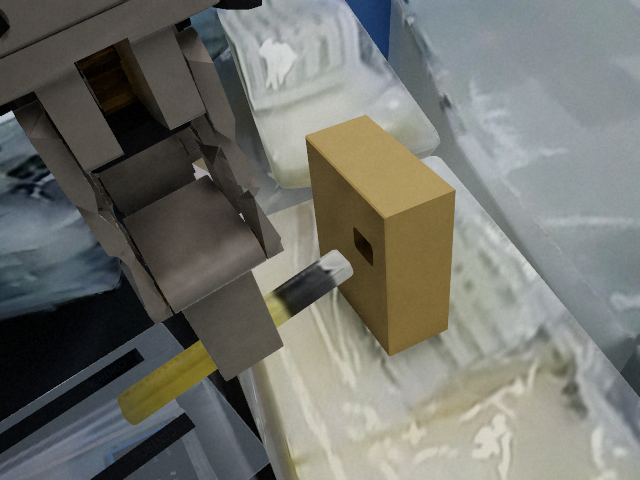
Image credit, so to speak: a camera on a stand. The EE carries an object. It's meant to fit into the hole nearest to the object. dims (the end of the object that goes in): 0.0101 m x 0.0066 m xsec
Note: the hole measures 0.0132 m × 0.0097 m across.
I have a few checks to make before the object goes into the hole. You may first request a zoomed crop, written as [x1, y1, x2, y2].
[240, 170, 430, 360]
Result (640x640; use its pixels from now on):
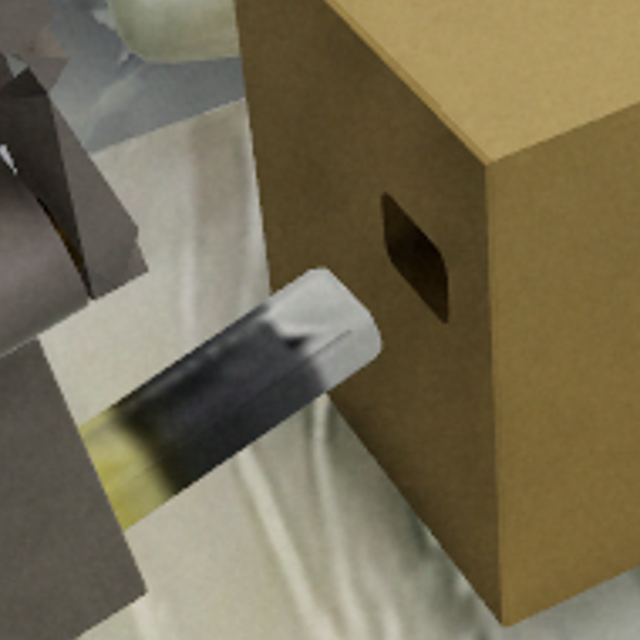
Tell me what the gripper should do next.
Swing the object's tail end 12° toward the top of the picture and 7° nearer to the camera, pivoting on its leading end. Move the object 0.20 cm toward the top of the picture and 0.29 cm further from the camera. Then guide it straight in.
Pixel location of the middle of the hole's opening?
[415, 257]
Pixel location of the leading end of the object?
[356, 304]
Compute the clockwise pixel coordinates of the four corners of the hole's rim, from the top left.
[380, 184], [446, 258], [450, 332], [385, 257]
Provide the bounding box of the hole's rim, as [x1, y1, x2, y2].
[380, 184, 450, 332]
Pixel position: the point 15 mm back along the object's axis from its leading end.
[228, 392]
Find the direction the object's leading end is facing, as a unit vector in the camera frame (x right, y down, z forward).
[0.82, -0.55, 0.16]
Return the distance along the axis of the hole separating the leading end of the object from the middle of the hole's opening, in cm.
0.85
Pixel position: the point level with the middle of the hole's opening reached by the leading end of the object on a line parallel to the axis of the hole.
[432, 273]
